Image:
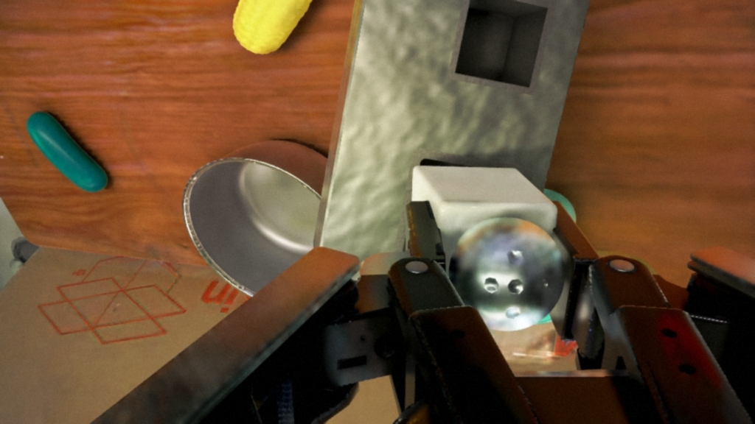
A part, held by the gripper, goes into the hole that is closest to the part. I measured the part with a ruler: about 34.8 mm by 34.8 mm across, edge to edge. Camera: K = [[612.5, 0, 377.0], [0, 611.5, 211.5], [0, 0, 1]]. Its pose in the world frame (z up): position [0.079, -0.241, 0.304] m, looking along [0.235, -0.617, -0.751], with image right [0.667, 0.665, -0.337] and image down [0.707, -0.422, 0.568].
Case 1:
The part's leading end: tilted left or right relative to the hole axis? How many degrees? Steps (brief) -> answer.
Leading end at (462, 218)
50 mm back along its center line: (490, 254)
If it were straight, that would be at (511, 262)
The difference has a component of 20.2 px left
At about 3.8 px/mm, that's 20.2 / 3.8 = 5.3 mm
Its rear end leans asin(5.3 / 50) = 6° that way, so its leading end points right
Answer: Right, 6°
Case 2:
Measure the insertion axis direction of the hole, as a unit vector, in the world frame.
[0.00, -0.58, -0.81]
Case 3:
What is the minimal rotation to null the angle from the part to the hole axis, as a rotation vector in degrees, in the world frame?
[-3, 5, -3]
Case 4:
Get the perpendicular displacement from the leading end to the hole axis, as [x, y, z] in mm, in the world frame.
[5.5, 0.2, -0.1]
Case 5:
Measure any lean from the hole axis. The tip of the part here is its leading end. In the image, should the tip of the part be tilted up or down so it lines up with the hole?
up
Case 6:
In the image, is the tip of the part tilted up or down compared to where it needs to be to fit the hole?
down
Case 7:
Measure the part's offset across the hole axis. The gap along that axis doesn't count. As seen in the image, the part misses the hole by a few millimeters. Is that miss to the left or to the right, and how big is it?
To the left, 3.8 mm
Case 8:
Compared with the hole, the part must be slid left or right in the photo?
Right
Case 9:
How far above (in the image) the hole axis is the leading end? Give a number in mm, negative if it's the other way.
3.9
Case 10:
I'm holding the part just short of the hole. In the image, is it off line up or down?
up
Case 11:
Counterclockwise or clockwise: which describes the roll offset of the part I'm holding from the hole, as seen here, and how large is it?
Counterclockwise, 9°.
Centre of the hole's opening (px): (462, 218)
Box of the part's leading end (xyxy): [409, 165, 517, 269]
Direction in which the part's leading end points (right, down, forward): [-0.01, -0.17, 0.98]
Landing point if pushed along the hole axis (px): (451, 208)
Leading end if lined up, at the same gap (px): (473, 229)
